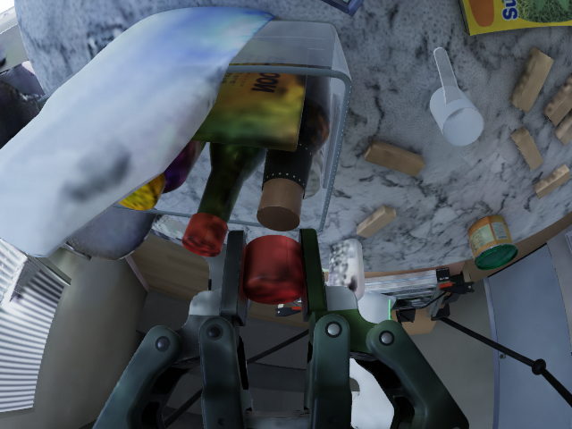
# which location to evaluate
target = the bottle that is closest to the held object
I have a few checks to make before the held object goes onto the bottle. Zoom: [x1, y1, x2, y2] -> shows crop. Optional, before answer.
[220, 170, 350, 300]
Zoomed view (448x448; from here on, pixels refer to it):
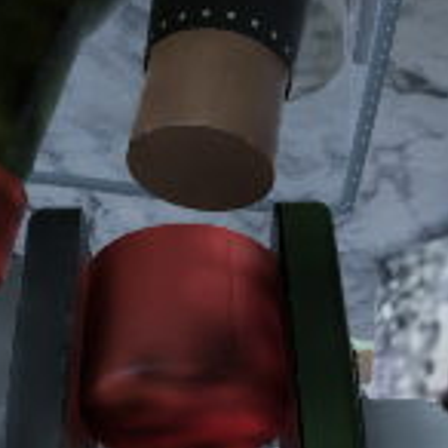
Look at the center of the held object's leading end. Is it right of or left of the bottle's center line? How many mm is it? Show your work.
Leading end at [184, 283], bottle at [199, 171]
Gap along the axis ≈ 17.6 mm
Pushed straight on, it lands at [203, 172]
Its miss has a component of 4.3 px right
Scale that way ≈ 7.14 px/mm
Offset = 4.3 / 7.14 = 0.6 mm
=> Right, 0.6 mm
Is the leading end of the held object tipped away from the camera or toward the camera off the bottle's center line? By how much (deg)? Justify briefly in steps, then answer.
If it were straight, the held object would be seen about 63° from end-on
It's seen about 55° from end-on
Its rear end leans 63 - 55 = 8° toward the camera, so its leading end points away from the camera
=> Away, 8 degrees
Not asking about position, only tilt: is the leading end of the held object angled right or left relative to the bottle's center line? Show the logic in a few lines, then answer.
Leading end at [184, 283]
20 mm back along its center line: [185, 423]
If it were straight, that would be at [159, 429]
The difference has a component of 24.9 px right
At about 8.49 px/mm, that's 24.9 / 8.49 = 2.9 mm
Its rear end leans asin(2.9 / 20) = 8° that way, so its leading end points left
=> Left
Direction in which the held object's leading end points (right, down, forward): [-0.04, -0.73, 0.69]
